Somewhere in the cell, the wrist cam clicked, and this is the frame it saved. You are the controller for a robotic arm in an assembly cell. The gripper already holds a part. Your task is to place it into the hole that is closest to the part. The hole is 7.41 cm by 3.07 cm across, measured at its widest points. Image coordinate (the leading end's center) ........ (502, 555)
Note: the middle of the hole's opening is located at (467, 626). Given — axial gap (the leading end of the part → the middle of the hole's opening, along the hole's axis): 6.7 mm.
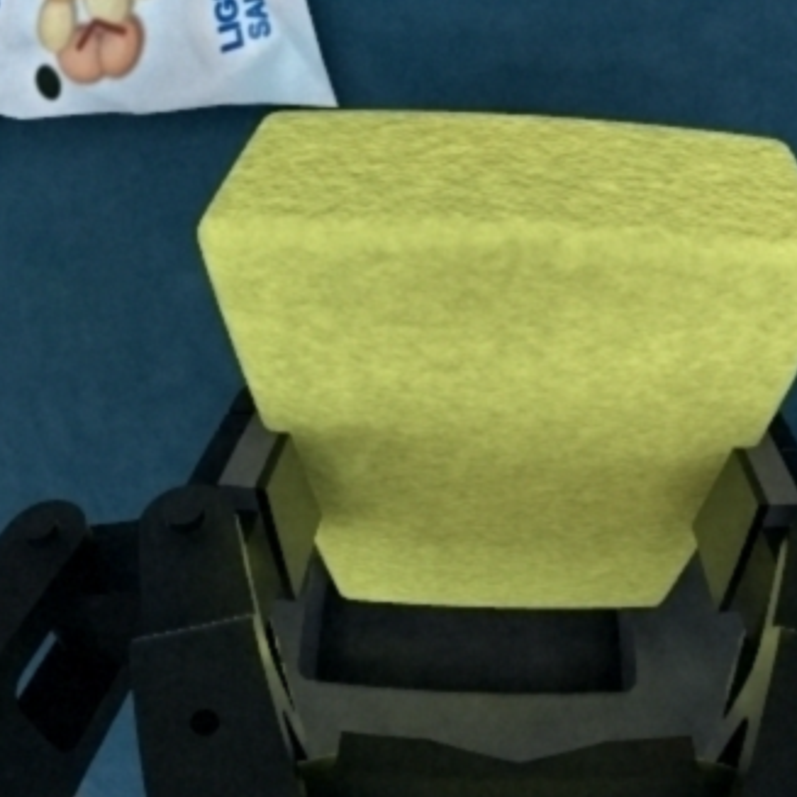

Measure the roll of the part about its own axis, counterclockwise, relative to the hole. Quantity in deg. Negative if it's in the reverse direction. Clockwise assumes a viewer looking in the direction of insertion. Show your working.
Across its leading end, its midline runs from (348, 547) to (655, 555)
Matched to the hole, that would run from (348, 547) to (655, 555)
So it's rolled about 0°
Final answer: 0

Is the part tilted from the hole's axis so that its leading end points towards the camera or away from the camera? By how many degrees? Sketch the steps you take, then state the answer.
If it were straight, the part would be seen about 22° from end-on
It's seen about 25° from end-on
Its rear end leans 25 - 22 = 3° away from the camera, so its leading end points towards the camera
Final answer: towards, 3°

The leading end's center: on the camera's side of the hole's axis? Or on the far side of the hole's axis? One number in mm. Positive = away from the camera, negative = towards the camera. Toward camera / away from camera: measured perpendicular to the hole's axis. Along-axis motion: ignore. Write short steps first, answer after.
Leading end at (502, 555), hole at (467, 626)
Gap along the axis ≈ 6.7 mm
Pushed straight in, it lands at (501, 566)
Its miss has a component of 60.9 px away from the camera
Scale that way ≈ 4.1 px/mm
Offset = 60.9 / 4.1 = 14.9 mm
Final answer: 14.9
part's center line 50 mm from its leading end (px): (511, 424)
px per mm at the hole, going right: 4.5
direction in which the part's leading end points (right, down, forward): [-0.09, 0.69, 0.71]
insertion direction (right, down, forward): [-0.09, 0.66, 0.74]
